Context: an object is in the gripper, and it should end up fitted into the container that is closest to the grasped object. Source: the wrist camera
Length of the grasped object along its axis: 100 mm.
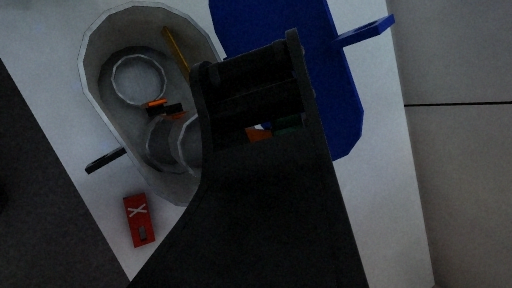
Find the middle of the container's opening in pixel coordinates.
(179, 144)
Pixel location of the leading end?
(199, 140)
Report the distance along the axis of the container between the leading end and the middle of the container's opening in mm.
Hard to tell from nearly end-on: about 45 to 72 mm. A side view would help.
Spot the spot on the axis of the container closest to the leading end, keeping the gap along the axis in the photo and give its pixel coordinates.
(193, 152)
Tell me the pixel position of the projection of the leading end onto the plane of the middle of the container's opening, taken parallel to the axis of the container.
(184, 135)
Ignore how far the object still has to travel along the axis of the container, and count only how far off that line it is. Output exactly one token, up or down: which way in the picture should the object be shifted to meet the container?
down
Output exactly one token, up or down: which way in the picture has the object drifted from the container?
up
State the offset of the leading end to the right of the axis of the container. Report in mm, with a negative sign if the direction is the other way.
5.2
